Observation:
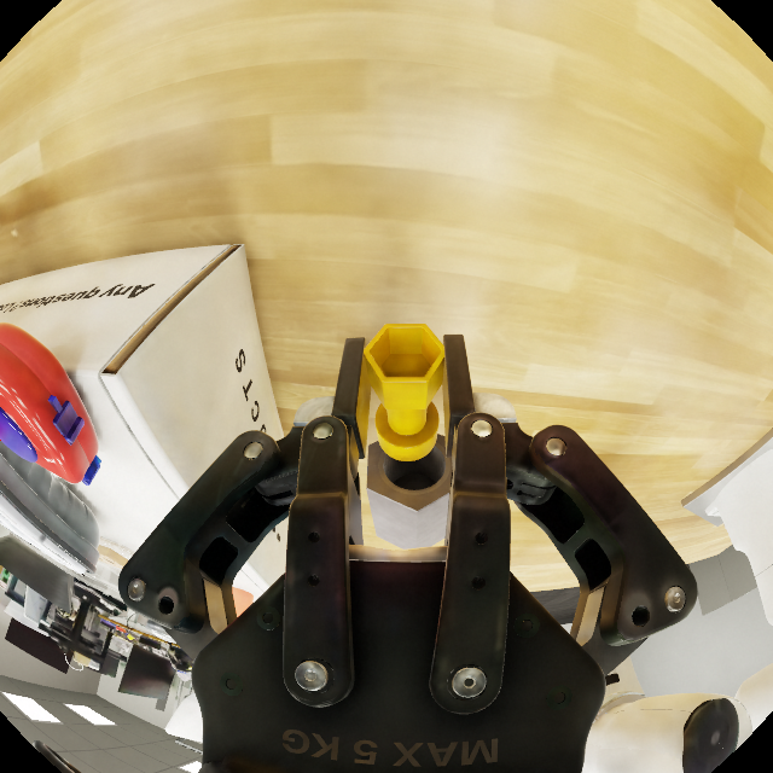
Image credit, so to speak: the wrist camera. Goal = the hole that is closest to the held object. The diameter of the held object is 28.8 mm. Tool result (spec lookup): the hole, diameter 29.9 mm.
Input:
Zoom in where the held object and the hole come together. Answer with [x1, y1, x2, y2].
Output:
[290, 230, 590, 530]
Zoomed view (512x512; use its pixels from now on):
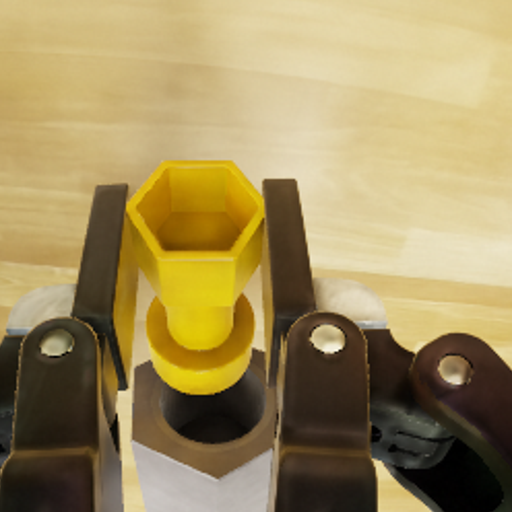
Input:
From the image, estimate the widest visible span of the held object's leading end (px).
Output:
101
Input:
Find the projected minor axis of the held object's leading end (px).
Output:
91
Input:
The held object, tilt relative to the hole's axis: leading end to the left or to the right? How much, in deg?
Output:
0 degrees
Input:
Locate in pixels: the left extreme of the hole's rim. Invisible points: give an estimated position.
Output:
(159, 399)
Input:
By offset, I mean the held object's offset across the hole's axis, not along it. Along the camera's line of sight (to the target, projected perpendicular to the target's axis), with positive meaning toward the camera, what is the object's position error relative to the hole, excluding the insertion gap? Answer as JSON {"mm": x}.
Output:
{"mm": -12.5}
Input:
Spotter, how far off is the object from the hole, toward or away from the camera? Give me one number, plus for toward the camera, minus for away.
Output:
-12.5 mm
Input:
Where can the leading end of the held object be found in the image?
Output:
(200, 348)
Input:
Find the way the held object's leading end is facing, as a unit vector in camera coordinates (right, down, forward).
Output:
[0.06, 0.54, 0.84]
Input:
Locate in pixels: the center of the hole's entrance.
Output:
(213, 398)
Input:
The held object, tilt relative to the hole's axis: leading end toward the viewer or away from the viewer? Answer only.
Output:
Away
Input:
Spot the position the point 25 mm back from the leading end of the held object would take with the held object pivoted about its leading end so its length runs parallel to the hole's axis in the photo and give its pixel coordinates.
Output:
(199, 285)
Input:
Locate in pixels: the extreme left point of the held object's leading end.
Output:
(150, 349)
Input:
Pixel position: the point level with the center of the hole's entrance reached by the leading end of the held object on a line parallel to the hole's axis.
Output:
(201, 364)
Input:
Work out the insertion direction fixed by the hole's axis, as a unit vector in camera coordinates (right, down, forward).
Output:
[0.06, 0.74, 0.66]
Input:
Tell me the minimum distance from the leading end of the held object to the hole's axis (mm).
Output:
12.9
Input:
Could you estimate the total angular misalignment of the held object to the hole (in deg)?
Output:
16
